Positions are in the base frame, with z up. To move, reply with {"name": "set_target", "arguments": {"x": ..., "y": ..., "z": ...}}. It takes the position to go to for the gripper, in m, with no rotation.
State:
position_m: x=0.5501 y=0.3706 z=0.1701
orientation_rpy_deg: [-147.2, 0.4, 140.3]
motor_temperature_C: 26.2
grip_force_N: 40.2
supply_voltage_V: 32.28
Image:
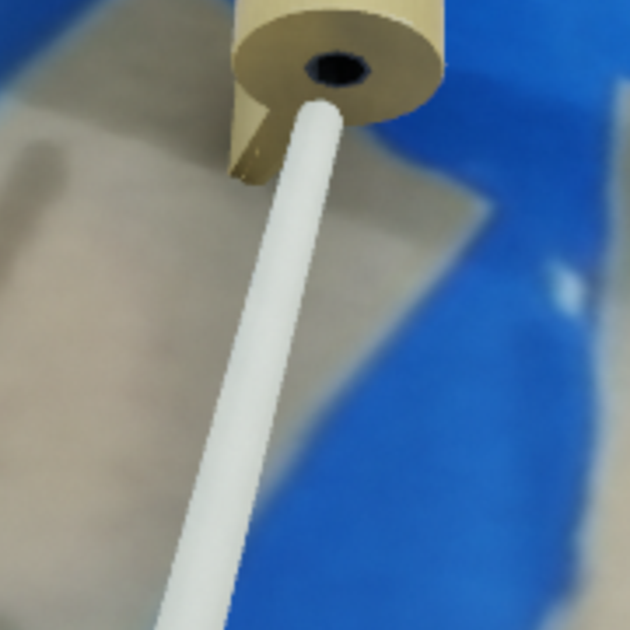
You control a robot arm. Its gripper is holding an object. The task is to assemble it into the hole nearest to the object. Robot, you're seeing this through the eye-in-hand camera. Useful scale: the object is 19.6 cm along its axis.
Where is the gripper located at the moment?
x=0.5501 y=0.3706 z=0.1701
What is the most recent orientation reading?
[-147.2, 0.4, 140.3]
